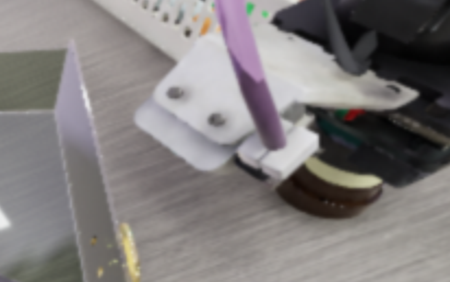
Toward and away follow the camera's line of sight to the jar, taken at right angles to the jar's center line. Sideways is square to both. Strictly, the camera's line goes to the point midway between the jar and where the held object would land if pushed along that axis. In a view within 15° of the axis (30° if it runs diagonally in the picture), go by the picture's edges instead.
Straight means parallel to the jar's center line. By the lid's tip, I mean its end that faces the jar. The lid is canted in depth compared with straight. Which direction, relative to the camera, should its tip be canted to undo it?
Away from the camera

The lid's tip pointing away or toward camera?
toward

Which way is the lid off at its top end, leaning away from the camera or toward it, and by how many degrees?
Away from the camera, 4.2°

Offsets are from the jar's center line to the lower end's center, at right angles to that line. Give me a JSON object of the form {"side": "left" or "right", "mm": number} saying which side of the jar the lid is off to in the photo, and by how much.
{"side": "left", "mm": 3.1}

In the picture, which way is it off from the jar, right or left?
left

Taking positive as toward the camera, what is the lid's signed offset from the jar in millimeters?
+9.8 mm

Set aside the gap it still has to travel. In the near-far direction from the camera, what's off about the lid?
It's too near the camera.
